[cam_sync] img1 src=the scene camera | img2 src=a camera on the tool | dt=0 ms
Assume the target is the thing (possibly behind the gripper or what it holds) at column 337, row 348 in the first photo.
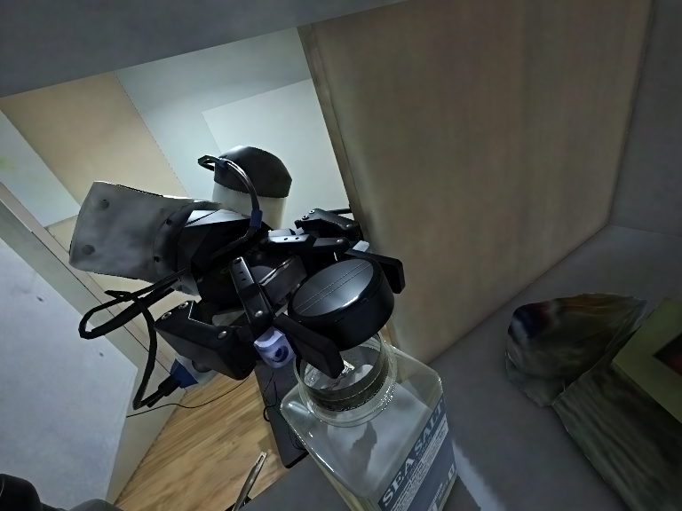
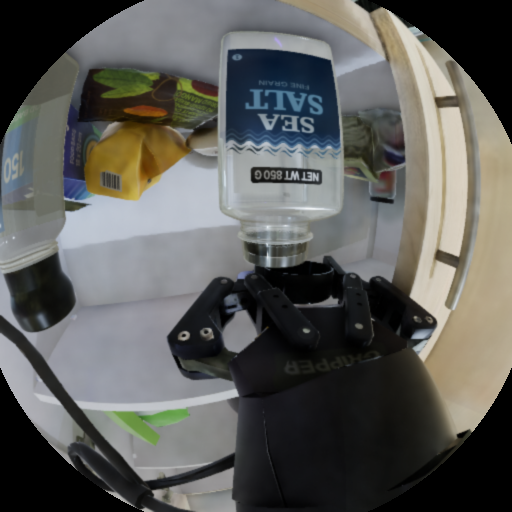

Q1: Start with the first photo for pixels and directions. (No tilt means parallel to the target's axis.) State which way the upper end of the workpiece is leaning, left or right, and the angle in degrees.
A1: Left, 7 degrees
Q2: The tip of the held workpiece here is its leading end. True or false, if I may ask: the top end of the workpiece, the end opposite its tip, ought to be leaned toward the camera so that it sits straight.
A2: True
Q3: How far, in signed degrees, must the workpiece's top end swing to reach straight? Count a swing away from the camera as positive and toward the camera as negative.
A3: -7°
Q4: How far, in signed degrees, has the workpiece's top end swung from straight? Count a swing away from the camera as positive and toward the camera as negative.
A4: +7°
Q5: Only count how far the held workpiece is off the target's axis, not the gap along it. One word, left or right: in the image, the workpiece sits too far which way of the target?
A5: right
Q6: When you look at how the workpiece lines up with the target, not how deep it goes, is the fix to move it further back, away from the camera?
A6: No
